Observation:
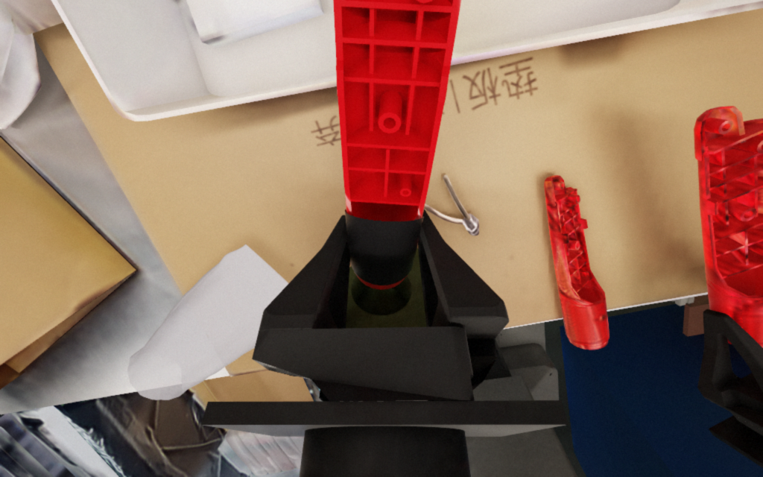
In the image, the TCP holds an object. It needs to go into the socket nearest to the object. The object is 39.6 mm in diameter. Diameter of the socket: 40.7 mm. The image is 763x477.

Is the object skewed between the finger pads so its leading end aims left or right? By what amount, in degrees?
4° left
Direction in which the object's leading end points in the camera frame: [-0.03, 0.59, 0.80]
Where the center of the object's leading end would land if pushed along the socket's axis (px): [381, 280]
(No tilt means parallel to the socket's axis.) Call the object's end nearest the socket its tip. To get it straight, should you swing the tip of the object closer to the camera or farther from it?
closer
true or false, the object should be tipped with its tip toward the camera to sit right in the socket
true
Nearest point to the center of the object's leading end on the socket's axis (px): [381, 273]
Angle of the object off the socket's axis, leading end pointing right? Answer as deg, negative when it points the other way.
-1
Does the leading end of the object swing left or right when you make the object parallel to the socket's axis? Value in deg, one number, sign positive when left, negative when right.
-1
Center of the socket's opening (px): [381, 288]
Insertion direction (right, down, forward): [-0.01, 0.68, 0.73]
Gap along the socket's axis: 16.6 mm
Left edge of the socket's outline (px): [351, 287]
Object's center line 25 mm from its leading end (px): [382, 242]
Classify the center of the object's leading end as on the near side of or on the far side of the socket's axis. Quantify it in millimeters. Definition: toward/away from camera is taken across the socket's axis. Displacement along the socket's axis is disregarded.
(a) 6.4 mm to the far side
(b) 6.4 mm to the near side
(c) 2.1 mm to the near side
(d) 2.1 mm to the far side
a
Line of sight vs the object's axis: 31°
